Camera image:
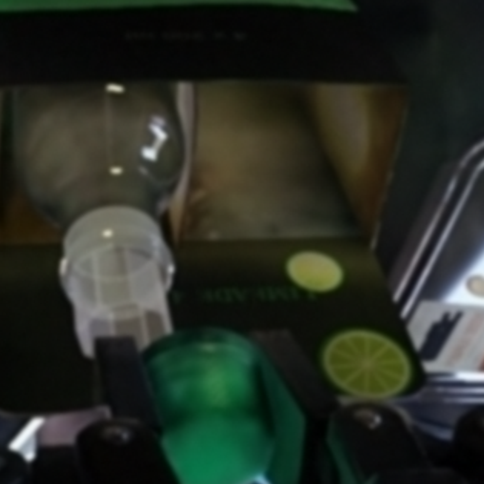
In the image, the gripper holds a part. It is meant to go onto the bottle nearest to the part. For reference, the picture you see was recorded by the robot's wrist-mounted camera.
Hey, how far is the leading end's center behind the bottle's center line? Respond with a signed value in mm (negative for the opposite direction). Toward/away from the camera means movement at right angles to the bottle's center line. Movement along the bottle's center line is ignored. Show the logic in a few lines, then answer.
Leading end at [193, 373], bottle at [125, 333]
Gap along the axis ≈ 20.3 mm
Pushed straight on, it lands at [178, 300]
Its miss has a component of 24.1 px toward the viewer
Scale that way ≈ 3.33 px/mm
Offset = 24.1 / 3.33 = 7.2 mm
So: -7.2

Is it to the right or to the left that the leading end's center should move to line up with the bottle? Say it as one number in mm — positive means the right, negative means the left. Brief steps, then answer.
Leading end at [193, 373], bottle at [125, 333]
Gap along the axis ≈ 20.3 mm
Pushed straight on, it lands at [178, 300]
Its miss has a component of 57.8 px to the right
Scale that way ≈ 4.77 px/mm
Offset = 57.8 / 4.77 = 12.1 mm
So: -12.1
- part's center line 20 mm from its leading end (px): [208, 457]
